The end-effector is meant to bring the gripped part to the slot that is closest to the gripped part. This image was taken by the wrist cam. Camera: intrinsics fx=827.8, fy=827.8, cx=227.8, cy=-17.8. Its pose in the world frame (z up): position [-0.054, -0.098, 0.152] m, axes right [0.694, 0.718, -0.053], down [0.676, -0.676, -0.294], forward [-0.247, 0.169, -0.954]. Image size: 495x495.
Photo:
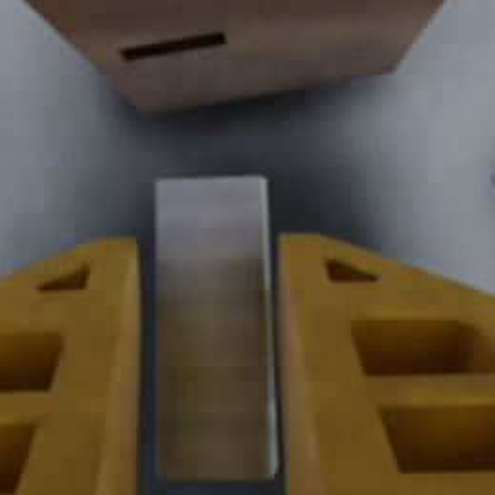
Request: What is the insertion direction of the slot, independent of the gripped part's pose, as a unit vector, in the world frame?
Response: [-0.82, 0.57, 0.00]
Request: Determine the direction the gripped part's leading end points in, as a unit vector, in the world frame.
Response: [-0.74, 0.68, -0.01]
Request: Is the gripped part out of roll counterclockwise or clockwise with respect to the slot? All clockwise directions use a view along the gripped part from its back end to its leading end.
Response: counterclockwise
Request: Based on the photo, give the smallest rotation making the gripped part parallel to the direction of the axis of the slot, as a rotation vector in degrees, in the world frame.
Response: [0, 0, 8]
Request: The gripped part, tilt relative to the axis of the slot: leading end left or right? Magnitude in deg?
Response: 8° right
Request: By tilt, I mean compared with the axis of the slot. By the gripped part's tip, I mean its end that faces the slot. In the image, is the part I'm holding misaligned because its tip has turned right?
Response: Yes
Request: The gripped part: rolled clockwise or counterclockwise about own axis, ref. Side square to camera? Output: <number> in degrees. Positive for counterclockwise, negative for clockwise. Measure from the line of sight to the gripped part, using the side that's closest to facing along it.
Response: 10
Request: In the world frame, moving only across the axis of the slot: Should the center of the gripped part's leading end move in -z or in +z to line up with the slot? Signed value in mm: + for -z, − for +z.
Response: 0
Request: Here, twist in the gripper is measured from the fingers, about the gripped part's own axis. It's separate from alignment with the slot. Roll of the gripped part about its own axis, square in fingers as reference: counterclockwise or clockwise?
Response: counterclockwise
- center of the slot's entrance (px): (173, 47)
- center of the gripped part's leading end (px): (211, 179)
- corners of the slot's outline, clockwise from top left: (116, 50), (224, 31), (226, 43), (125, 61)
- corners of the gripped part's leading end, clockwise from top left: (154, 179), (260, 175), (266, 179), (166, 183)
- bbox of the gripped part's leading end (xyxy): [154, 175, 266, 183]
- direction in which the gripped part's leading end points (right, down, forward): [-0.03, -0.95, 0.30]
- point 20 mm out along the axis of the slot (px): (196, 207)
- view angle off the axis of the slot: 76°
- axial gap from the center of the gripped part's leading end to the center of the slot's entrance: 17 mm
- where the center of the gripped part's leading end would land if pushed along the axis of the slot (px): (190, 44)
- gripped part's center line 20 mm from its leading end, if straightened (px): (238, 355)
